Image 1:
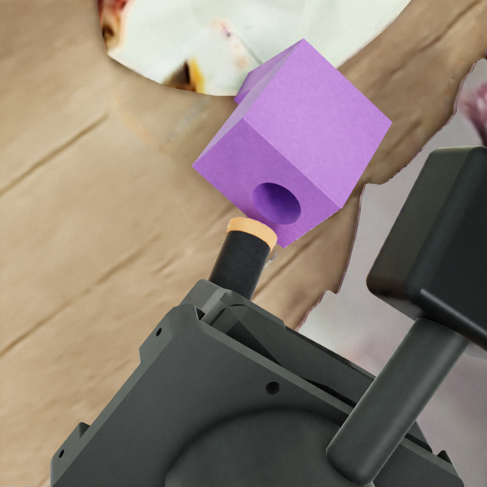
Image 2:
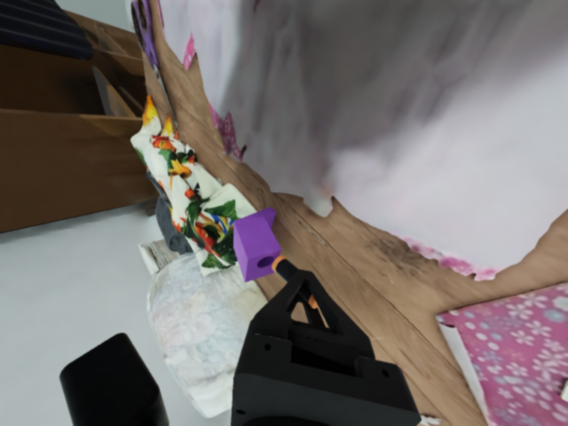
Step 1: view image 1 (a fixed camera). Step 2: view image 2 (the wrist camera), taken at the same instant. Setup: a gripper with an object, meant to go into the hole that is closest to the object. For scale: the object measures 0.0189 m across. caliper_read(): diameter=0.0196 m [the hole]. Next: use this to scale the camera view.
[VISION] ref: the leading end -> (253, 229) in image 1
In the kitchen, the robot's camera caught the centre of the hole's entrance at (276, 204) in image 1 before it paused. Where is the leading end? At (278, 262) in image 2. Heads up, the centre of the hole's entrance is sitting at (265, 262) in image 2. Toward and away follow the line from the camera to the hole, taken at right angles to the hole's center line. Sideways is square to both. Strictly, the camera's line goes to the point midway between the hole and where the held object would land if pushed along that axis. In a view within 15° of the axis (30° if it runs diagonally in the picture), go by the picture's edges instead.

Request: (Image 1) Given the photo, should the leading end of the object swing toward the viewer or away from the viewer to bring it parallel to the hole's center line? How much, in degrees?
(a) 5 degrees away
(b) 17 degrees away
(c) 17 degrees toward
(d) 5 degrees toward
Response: b
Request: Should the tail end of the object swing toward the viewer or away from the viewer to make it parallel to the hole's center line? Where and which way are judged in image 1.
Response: Toward
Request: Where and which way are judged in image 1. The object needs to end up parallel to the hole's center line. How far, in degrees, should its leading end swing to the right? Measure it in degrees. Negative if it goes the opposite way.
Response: 10
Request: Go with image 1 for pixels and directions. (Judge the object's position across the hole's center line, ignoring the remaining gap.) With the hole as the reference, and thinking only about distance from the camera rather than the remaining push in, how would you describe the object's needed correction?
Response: Closer to the camera
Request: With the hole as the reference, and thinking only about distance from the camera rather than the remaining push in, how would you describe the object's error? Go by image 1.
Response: Further from the camera than the target
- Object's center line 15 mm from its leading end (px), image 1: (239, 264)
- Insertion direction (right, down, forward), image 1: [0.43, -0.64, 0.63]
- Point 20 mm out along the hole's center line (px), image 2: (272, 278)
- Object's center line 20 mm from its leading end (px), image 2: (291, 273)
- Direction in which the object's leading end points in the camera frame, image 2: [-0.67, -0.39, 0.63]
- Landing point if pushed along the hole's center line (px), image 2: (276, 258)
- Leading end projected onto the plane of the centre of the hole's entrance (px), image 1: (260, 220)
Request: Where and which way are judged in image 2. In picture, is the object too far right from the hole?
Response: Yes
